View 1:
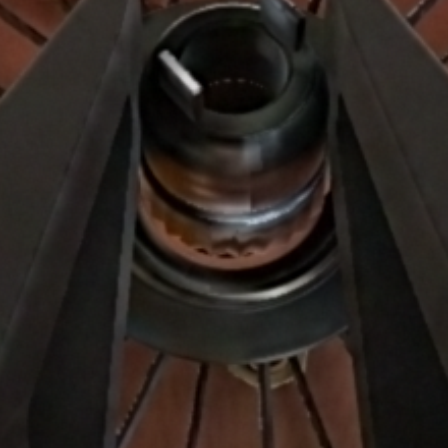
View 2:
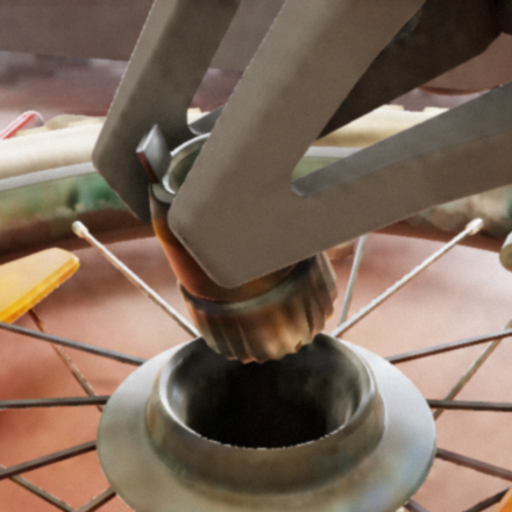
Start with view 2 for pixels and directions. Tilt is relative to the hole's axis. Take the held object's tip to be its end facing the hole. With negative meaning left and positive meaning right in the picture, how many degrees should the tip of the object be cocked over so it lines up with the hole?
-17°
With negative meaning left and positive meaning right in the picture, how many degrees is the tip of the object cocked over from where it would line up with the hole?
17°
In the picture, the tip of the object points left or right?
right
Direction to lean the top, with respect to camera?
Away from the camera.
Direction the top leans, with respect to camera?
Toward the camera.
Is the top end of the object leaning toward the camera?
Yes
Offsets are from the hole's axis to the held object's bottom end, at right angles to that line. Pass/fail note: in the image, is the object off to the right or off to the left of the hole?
Off to the right
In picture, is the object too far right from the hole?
Yes
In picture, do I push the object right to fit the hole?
No
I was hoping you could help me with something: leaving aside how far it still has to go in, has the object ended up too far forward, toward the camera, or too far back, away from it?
back
